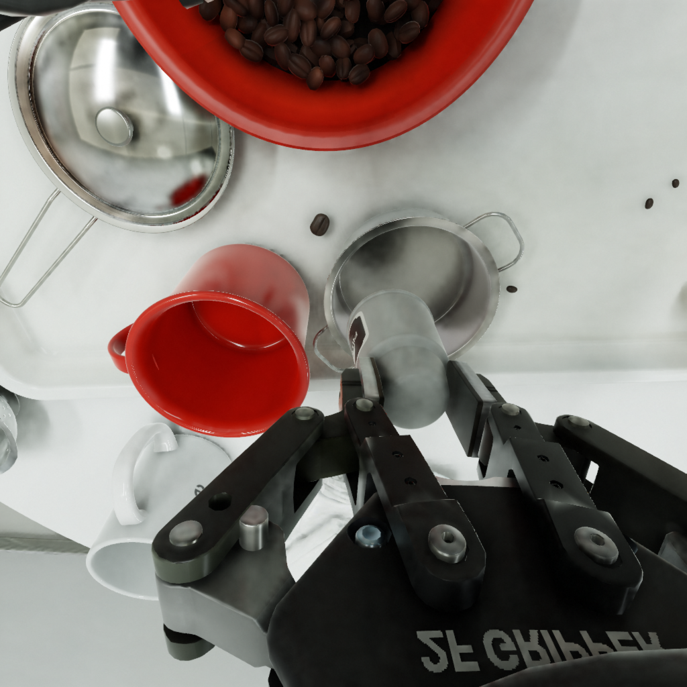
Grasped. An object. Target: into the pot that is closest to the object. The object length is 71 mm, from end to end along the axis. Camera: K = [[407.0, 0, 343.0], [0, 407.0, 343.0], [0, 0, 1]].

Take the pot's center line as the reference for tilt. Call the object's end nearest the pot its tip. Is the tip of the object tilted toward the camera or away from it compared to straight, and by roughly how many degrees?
Away from the camera, 8°

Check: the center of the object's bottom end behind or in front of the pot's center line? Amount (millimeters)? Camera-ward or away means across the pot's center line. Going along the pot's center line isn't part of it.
behind, 2.8 mm

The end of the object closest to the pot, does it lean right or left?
It leans left.

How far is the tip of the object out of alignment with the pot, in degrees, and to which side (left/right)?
4 degrees, left

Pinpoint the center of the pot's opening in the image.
(410, 304)

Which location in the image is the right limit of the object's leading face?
(432, 318)

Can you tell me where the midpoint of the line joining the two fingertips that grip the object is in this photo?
(406, 380)

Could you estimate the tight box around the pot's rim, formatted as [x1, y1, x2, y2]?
[331, 224, 492, 368]

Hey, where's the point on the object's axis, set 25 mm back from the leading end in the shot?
(397, 350)

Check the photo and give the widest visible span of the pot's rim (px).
164 px

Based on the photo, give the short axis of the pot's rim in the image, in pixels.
140 px

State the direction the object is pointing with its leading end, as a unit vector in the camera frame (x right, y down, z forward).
[-0.03, -0.42, 0.91]

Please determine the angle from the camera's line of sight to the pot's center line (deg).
29°

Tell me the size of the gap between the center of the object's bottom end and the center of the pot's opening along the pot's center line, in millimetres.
17.0 mm

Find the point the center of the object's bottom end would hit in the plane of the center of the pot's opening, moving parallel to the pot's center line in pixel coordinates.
(387, 315)

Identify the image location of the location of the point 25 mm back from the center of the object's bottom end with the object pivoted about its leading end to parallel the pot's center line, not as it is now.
(395, 357)
